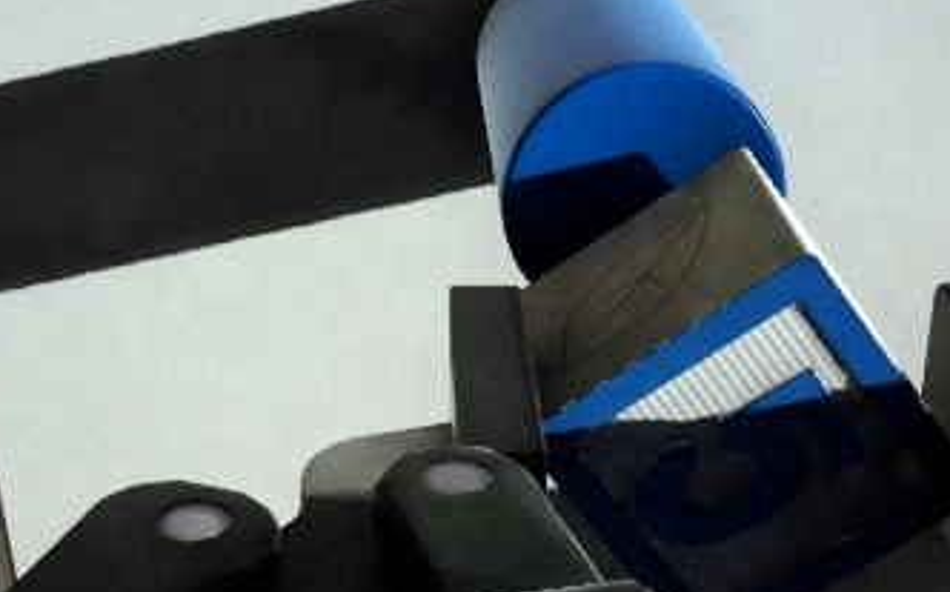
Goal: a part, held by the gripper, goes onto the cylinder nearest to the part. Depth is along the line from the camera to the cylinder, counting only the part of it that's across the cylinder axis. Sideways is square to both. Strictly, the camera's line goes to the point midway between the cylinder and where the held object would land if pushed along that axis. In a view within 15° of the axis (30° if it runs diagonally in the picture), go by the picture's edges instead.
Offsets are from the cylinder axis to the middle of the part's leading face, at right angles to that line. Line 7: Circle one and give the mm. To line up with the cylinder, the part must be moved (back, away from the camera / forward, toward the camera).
Forward, toward the camera, 13.3 mm
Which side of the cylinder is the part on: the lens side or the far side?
the far side
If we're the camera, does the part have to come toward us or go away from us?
toward us
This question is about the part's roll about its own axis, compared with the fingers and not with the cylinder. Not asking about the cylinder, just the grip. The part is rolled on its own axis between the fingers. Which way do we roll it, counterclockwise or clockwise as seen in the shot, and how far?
Clockwise, 35.7°
